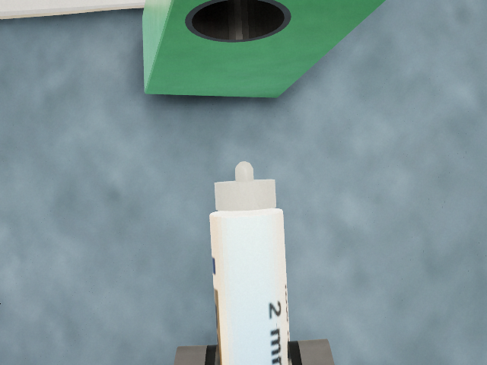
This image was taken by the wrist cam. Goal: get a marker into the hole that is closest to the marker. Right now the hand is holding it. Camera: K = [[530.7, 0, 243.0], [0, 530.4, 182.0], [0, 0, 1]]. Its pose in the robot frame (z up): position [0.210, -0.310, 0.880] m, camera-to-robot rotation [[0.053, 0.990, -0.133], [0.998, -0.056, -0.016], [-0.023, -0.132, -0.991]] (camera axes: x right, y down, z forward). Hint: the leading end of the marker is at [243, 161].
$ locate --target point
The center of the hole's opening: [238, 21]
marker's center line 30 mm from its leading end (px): [252, 327]
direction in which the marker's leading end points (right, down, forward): [-0.05, -1.00, -0.04]
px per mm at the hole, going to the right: 5.1
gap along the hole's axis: 28.8 mm
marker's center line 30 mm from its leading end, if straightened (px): [252, 333]
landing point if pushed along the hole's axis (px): [235, 8]
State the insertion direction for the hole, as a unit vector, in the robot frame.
[-1.00, 0.00, 0.00]
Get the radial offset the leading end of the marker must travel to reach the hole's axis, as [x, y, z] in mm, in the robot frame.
[0.0, 0.3, -5.4]
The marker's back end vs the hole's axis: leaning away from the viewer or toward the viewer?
away
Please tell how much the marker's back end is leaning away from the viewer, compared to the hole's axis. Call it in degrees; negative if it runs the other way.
10
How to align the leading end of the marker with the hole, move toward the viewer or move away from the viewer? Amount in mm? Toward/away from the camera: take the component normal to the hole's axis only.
away, 5.4 mm
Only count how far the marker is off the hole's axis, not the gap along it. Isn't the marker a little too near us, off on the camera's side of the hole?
Yes
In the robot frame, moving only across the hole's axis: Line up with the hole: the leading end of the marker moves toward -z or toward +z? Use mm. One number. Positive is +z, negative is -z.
-5.4
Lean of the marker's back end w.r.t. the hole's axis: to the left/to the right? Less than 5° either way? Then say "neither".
neither
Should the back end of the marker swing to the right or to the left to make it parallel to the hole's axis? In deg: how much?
0°
